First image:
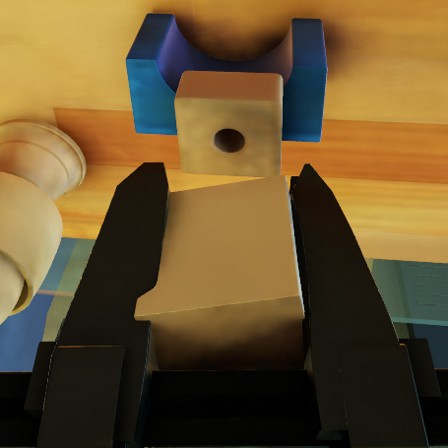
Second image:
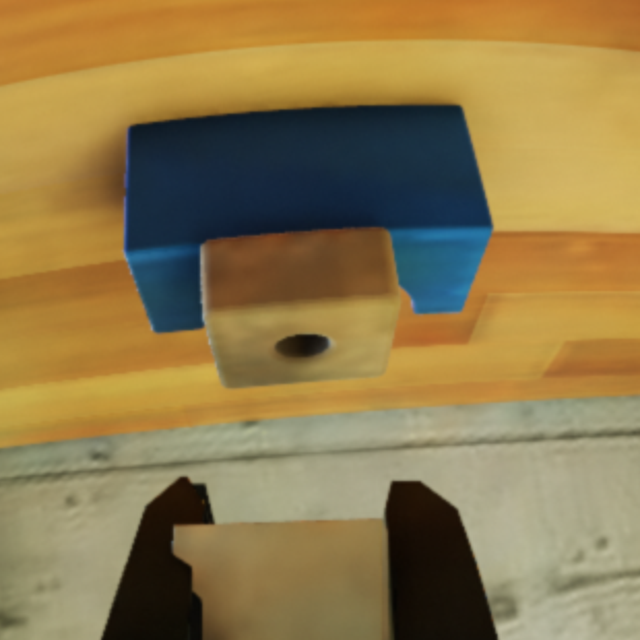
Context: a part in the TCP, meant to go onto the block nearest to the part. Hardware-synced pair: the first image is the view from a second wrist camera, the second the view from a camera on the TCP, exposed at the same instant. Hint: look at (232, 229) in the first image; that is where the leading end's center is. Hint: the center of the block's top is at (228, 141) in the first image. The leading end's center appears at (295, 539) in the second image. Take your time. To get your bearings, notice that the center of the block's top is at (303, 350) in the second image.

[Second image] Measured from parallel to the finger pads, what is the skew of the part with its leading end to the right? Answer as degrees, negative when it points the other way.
0
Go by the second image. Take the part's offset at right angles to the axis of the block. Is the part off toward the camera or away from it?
away
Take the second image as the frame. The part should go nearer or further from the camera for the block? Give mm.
Nearer, 2 mm.
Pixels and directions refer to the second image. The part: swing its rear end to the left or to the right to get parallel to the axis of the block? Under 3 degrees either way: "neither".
Right
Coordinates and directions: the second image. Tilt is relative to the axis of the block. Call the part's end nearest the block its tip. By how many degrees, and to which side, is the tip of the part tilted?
5° to the right
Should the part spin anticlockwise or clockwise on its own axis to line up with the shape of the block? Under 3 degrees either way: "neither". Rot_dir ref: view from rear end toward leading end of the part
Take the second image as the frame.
Clockwise
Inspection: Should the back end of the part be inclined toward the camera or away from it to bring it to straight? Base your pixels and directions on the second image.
The back end should be inclined 2° toward the camera.
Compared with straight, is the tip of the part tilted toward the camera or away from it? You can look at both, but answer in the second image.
The tip is tilted 2° toward the camera.
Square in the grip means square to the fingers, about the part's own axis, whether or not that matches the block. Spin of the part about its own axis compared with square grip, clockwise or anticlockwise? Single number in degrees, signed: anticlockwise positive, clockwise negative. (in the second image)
11
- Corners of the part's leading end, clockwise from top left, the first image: (154, 194), (285, 174), (304, 261), (186, 277)
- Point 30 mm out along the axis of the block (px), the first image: (215, 228)
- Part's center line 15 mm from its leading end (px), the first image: (232, 287)
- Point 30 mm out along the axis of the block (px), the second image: (321, 527)
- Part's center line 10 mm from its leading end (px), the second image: (294, 604)
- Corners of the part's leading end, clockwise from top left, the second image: (173, 525), (382, 518), (397, 552), (229, 556)
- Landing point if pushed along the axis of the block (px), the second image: (279, 356)
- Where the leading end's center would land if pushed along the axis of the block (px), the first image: (242, 137)
